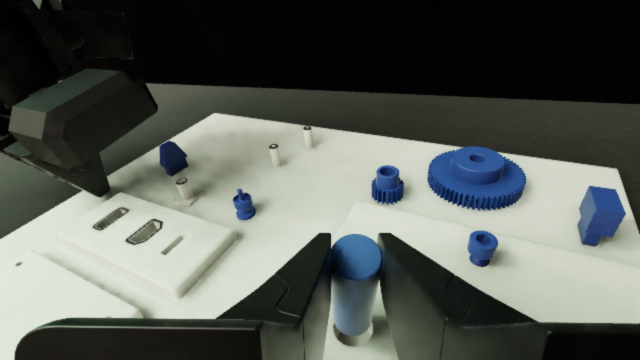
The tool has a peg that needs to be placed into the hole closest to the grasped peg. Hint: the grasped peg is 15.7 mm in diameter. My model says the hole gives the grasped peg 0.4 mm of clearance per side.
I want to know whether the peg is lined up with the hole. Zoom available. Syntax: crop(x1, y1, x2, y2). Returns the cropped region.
crop(250, 160, 450, 360)
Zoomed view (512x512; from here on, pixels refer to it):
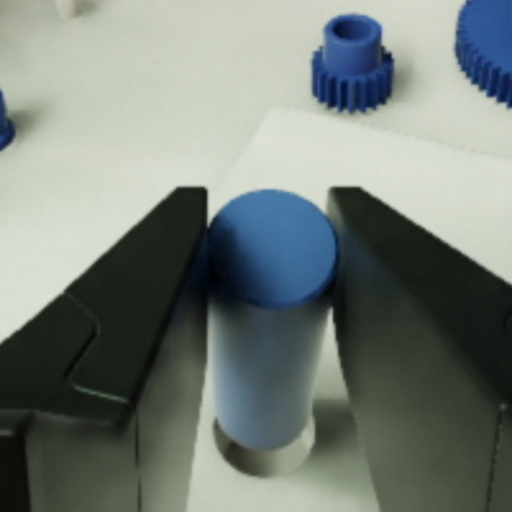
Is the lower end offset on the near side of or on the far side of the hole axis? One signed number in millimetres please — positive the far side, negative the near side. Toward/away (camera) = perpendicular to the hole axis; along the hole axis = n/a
-2
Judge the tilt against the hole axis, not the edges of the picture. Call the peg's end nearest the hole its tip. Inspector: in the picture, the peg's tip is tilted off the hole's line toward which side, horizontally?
Left
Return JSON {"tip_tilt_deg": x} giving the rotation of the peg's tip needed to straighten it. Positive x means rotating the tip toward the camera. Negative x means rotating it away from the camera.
{"tip_tilt_deg": 12}
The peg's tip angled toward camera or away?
away
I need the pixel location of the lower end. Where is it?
x=261, y=400
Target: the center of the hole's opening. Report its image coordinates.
x=263, y=427
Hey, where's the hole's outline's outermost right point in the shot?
x=314, y=425
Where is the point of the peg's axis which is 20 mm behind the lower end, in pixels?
x=265, y=347
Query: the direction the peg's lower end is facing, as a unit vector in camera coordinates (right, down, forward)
[0.05, 0.68, 0.73]
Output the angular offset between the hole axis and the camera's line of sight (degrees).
31
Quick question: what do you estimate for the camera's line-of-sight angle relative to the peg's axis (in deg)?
20
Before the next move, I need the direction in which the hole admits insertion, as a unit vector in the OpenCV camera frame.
[0.10, 0.81, 0.57]
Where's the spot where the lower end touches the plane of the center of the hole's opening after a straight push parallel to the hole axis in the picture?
x=264, y=436
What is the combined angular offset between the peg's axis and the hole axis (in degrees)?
13
